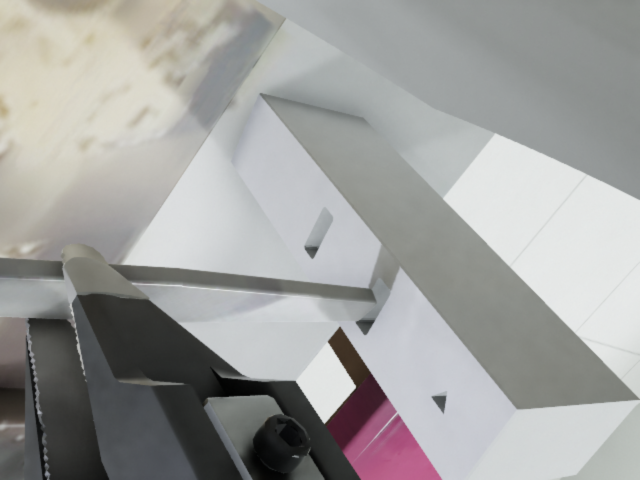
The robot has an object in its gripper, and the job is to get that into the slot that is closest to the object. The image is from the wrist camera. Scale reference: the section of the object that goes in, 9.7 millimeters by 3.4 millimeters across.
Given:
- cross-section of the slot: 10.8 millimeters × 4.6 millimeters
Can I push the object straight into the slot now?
No. Roll the object 16° counterclockwise, as seen from its back end. Then push it straight in.
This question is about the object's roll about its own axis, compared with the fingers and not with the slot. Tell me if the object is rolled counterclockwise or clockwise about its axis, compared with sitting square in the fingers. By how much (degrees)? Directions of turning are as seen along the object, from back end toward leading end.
14° clockwise
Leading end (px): (366, 305)
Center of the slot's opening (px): (372, 306)
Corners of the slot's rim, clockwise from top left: (379, 276), (391, 292), (365, 337), (354, 320)
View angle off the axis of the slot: 50°
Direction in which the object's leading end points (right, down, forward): [0.81, 0.09, 0.59]
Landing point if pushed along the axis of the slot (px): (373, 305)
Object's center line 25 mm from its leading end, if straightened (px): (249, 300)
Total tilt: 0°
